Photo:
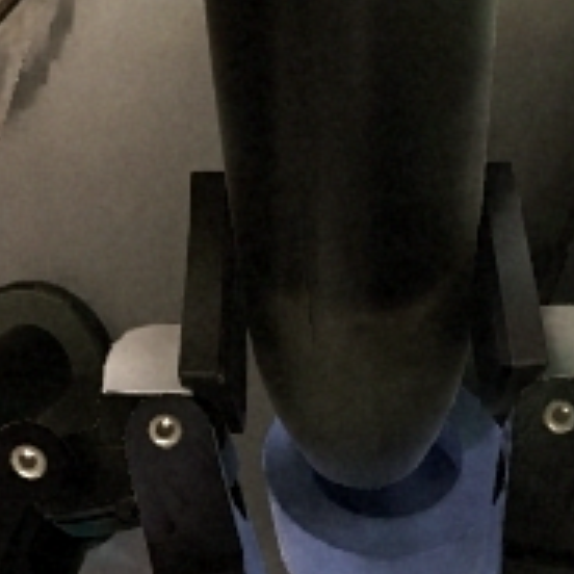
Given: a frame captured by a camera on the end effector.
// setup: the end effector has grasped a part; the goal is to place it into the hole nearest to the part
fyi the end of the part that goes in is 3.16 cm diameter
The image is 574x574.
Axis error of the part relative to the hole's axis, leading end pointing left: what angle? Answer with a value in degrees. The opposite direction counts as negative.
0
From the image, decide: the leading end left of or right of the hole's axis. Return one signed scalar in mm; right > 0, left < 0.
-4.1
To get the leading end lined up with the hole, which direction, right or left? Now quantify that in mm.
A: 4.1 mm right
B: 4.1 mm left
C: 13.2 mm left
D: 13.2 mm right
A
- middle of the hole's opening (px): (385, 453)
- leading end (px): (365, 441)
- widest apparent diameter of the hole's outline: 156 px
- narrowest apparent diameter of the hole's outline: 124 px
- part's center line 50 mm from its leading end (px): (358, 273)
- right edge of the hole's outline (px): (463, 451)
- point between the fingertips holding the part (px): (355, 193)
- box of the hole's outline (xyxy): [307, 394, 463, 518]
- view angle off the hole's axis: 33°
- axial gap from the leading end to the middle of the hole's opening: 5.4 mm
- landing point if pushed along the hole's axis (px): (365, 455)
